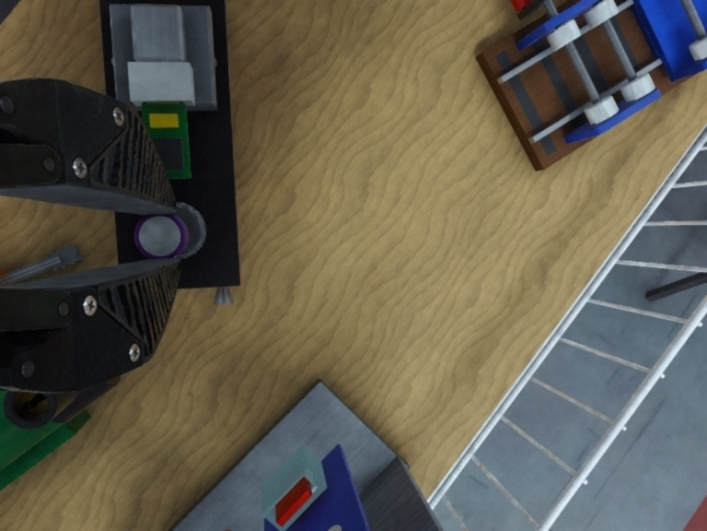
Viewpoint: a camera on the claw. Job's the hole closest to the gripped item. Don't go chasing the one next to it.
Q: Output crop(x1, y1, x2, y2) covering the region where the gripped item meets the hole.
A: crop(120, 160, 250, 290)
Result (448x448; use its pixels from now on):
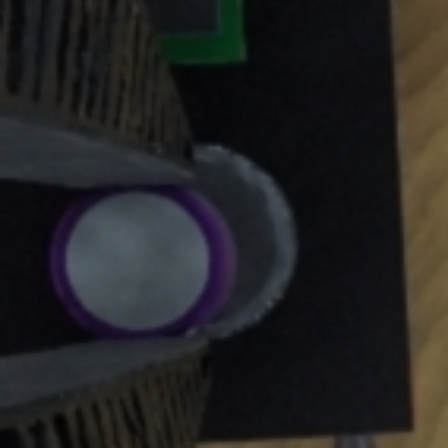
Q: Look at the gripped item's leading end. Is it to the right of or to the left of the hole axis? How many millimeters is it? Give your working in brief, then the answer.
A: Leading end at (154, 261), hole at (189, 242)
Gap along the axis ≈ 6.8 mm
Pushed straight in, it lands at (165, 260)
Its miss has a component of 24.3 px to the left
Scale that way ≈ 8.97 px/mm
Offset = 24.3 / 8.97 = 2.7 mm
So: Left, 2.7 mm
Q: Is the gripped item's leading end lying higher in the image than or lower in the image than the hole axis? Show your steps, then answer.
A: Leading end at (154, 261), hole at (189, 242)
Gap along the axis ≈ 6.8 mm
Pushed straight in, it lands at (165, 260)
Its miss has a component of 17.3 px toward the bottom of the picture
Scale that way ≈ 8.7 px/mm
Offset = 17.3 / 8.7 = 2.0 mm
So: Lower
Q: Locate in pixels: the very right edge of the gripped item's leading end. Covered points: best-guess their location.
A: (237, 261)
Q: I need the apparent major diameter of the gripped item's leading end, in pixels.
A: 168 px
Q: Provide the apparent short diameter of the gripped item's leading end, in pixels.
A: 160 px
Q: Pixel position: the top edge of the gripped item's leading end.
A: (153, 180)
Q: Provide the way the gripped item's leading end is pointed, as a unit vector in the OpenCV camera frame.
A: [-0.16, -0.05, 0.99]
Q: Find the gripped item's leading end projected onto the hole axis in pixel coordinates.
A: (179, 243)
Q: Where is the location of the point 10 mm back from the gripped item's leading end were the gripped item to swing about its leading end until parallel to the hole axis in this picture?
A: (137, 263)
